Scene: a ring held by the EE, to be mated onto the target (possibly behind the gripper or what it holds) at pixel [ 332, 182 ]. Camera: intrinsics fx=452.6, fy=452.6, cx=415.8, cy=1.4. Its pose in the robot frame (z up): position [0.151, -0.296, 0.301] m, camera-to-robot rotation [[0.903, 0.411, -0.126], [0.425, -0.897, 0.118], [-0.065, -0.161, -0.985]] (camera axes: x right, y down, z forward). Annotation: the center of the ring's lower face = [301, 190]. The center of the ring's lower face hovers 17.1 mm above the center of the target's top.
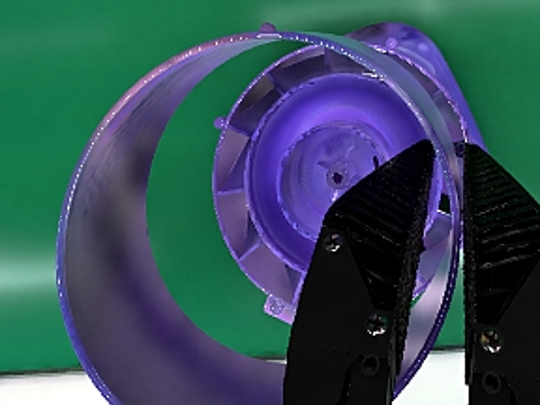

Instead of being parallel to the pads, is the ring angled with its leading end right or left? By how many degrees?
left, 6°
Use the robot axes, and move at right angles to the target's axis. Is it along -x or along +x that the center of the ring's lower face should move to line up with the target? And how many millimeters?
+x, 7.7 mm
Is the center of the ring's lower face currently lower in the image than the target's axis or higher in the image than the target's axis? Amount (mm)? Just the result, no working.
higher, 0.6 mm
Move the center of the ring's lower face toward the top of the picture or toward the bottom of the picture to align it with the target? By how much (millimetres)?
down, 0.6 mm
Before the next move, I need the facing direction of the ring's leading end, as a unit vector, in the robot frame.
[-0.06, -0.04, -1.00]
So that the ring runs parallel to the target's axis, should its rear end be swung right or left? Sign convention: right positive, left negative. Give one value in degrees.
-4
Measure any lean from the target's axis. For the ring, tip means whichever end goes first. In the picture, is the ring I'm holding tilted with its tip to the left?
Yes
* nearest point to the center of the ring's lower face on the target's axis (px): [321, 192]
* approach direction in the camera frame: [0.06, 0.16, 0.98]
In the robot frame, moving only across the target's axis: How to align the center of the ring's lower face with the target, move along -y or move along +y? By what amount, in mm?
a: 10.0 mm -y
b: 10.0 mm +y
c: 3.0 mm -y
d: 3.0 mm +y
d
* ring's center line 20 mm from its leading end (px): [287, 204]
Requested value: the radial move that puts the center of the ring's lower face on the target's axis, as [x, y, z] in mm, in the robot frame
[7.7, 3.0, 0.0]
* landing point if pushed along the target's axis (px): [313, 181]
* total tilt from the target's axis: 4°
